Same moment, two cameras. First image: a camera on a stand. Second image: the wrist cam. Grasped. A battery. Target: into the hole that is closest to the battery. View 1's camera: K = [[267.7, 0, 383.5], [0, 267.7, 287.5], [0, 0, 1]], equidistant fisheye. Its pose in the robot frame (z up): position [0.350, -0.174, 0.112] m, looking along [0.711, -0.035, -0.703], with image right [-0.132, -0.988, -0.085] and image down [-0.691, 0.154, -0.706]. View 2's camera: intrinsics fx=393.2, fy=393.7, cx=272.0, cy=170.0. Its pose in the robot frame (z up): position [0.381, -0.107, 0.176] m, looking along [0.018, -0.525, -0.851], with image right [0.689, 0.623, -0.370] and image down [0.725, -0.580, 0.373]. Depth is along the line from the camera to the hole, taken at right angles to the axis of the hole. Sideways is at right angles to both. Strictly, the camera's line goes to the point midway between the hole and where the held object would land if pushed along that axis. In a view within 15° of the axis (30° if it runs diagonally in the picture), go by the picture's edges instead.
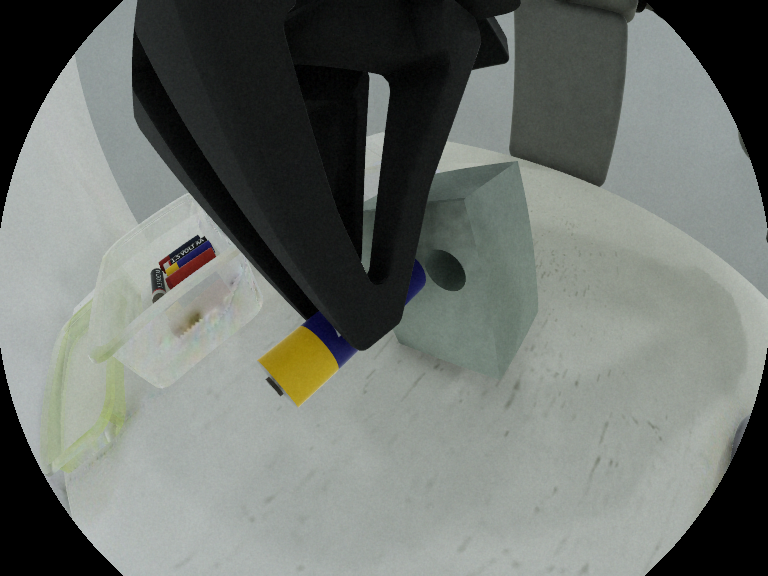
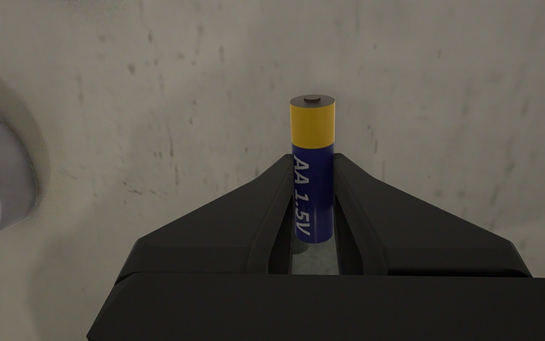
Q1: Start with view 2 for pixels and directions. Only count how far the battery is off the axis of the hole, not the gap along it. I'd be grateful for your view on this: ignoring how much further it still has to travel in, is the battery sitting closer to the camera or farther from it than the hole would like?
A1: closer
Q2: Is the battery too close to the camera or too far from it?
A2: Too close
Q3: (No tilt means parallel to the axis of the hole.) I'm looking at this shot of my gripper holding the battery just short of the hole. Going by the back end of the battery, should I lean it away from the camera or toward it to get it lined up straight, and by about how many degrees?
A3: Away from the camera, 3.3°
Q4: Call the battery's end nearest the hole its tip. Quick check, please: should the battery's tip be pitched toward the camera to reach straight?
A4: Yes
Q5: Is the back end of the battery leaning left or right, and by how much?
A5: Left, 4.8°
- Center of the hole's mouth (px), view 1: (444, 271)
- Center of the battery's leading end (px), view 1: (407, 271)
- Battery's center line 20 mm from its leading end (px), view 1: (362, 310)
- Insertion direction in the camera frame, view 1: [0.67, -0.56, 0.49]
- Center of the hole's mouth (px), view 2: (289, 242)
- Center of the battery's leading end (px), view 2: (313, 232)
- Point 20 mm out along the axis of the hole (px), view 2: (292, 195)
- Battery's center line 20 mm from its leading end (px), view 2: (313, 183)
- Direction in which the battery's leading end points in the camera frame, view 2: [0.06, 0.89, 0.45]
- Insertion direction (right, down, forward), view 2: [-0.03, 0.91, 0.41]
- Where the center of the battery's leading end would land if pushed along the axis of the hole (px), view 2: (312, 248)
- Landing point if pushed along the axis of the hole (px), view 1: (420, 259)
